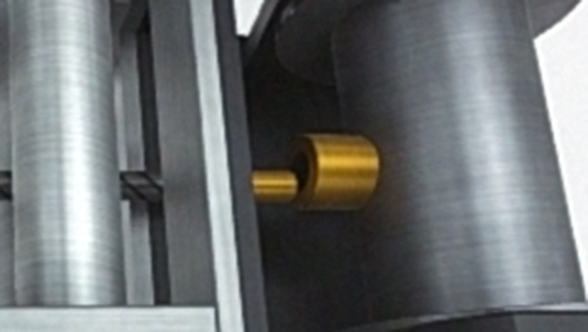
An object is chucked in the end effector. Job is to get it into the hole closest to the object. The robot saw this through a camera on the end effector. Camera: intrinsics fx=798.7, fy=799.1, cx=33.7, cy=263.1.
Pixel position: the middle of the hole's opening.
[300, 171]

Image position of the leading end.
[291, 186]

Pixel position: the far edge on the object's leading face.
[284, 186]

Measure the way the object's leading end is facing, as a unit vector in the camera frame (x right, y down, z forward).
[0.99, -0.01, 0.15]

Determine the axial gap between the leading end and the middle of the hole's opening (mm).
2.3

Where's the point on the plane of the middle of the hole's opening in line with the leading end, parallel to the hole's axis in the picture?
[299, 186]

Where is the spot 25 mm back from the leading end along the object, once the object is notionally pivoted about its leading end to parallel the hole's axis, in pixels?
[202, 184]

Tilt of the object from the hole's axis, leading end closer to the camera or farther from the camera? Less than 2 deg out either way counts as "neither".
neither
